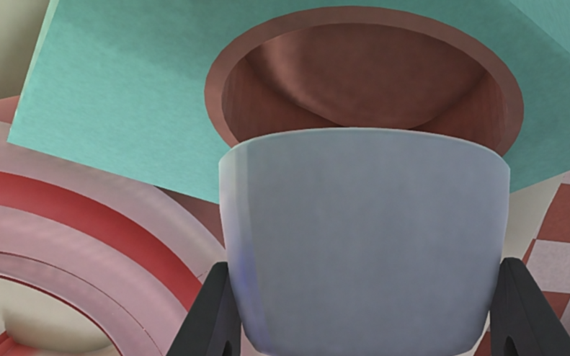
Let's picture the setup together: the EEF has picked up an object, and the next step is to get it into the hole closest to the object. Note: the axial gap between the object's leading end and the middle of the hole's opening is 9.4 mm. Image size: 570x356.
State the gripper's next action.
Tilt the object's rear end 16° towards the camera, pivoting on its leading end. Shift the object 0.7 mm away from the camera. Then slide it straight in.
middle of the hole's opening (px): (365, 136)
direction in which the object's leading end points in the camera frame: [0.01, -1.00, 0.09]
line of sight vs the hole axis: 58°
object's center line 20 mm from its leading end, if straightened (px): (365, 255)
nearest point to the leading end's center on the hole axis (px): (364, 172)
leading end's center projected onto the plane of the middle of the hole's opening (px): (366, 134)
